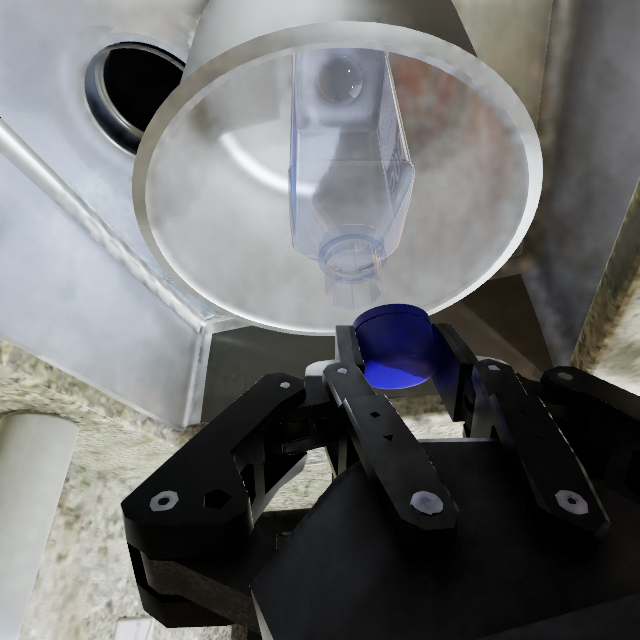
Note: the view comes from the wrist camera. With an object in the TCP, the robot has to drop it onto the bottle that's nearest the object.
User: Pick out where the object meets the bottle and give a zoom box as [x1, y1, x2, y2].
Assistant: [290, 240, 490, 440]
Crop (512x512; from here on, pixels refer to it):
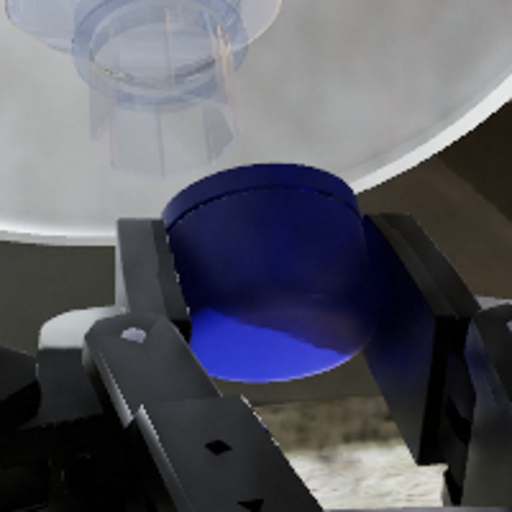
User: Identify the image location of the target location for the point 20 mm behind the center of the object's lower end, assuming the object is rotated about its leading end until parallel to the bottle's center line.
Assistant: (272, 334)
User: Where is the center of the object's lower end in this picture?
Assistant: (257, 221)
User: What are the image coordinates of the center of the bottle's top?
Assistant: (167, 139)
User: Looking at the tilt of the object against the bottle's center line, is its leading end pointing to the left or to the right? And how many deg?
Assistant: Left, 1°
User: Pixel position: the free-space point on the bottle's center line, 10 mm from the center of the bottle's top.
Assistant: (171, 187)
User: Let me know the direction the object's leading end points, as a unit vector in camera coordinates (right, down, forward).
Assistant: [-0.03, -0.83, 0.56]
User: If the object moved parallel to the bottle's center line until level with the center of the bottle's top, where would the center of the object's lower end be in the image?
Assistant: (244, 121)
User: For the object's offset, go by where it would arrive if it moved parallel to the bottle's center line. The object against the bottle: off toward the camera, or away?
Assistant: toward the camera
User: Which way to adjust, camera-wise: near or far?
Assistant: Far.
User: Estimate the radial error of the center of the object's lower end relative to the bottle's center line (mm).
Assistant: 13.5 mm
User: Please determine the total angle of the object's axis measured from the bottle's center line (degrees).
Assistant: 1°
